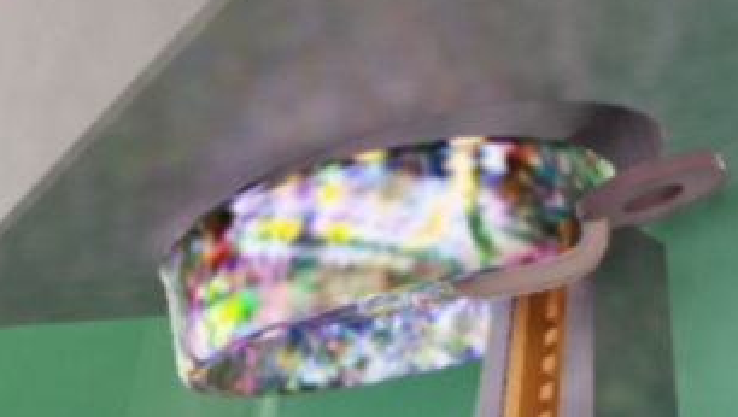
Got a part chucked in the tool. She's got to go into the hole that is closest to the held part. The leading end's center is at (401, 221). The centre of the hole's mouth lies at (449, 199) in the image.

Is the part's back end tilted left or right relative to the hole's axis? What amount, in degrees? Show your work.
Leading end at (401, 221)
20 mm back along its center line: (425, 335)
If it were straight, that would be at (426, 335)
The difference has a component of 0.9 px left
At about 6.29 px/mm, that's 0.9 / 6.29 = 0.1 mm
Its back end leans asin(0.1 / 20) = 0° that way
Answer: 0 degrees
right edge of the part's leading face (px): (608, 175)
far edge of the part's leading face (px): (417, 273)
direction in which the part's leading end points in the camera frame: [-0.26, -0.92, 0.27]
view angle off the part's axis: 72 degrees
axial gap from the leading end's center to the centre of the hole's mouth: 1.6 mm
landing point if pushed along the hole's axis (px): (399, 212)
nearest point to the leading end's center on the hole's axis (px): (451, 208)
